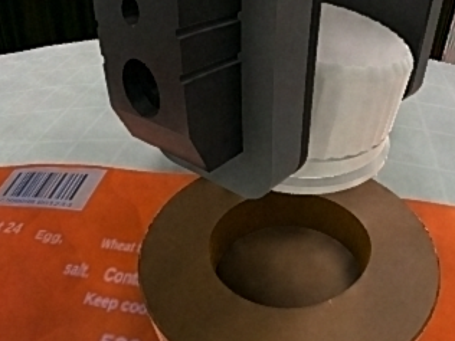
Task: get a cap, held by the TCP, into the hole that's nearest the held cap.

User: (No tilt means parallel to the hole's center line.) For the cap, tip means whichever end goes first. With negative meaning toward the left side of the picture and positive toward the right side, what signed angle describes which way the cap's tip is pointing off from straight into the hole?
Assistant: -7°
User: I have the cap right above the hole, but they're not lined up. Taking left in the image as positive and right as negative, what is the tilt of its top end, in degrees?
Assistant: -7°
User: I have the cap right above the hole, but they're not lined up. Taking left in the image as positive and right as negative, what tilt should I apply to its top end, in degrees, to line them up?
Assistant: 7°
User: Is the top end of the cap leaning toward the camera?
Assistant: Yes
